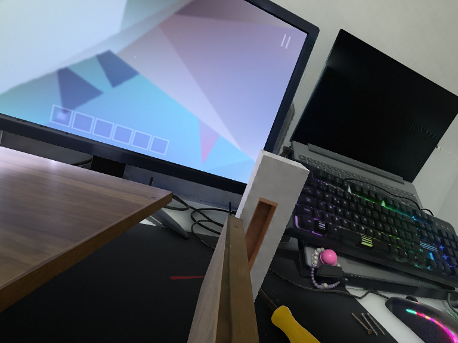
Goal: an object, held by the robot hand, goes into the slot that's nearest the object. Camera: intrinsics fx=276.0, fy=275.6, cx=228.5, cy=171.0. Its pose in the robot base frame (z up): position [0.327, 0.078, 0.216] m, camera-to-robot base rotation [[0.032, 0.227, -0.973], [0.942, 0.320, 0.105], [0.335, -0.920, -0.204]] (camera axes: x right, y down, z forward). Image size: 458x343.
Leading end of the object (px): [221, 253]
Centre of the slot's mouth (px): [253, 238]
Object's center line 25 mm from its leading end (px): [220, 265]
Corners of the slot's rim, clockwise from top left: [259, 200], [276, 206], [248, 274], [232, 268]
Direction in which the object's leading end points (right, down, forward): [0.02, -0.06, 1.00]
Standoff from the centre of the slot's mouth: 13.0 mm
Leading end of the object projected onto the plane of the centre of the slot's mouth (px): [222, 246]
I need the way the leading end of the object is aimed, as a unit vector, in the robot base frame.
[-0.98, 0.10, -0.15]
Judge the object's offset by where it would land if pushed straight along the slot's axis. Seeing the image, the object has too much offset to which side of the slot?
The left
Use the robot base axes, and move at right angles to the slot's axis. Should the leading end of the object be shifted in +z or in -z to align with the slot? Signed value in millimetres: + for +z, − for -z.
16.4
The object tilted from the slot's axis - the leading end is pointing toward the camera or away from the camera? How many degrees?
8.3 degrees away
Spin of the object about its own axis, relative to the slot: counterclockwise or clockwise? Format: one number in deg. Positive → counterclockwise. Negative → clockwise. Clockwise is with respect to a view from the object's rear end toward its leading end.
-0.4
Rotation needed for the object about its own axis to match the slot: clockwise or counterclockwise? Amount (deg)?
0.4 degrees counterclockwise
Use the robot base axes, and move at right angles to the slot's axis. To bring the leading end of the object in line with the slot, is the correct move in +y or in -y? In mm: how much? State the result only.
22.6 mm +y
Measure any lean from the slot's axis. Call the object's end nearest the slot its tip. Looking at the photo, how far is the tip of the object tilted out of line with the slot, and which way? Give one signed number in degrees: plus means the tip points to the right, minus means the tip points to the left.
-1.6°
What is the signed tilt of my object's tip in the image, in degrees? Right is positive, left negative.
-1.6°
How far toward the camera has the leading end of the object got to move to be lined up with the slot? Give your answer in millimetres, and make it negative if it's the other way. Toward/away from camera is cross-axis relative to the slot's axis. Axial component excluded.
8.6
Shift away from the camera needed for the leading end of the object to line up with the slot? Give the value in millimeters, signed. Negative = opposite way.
-8.6
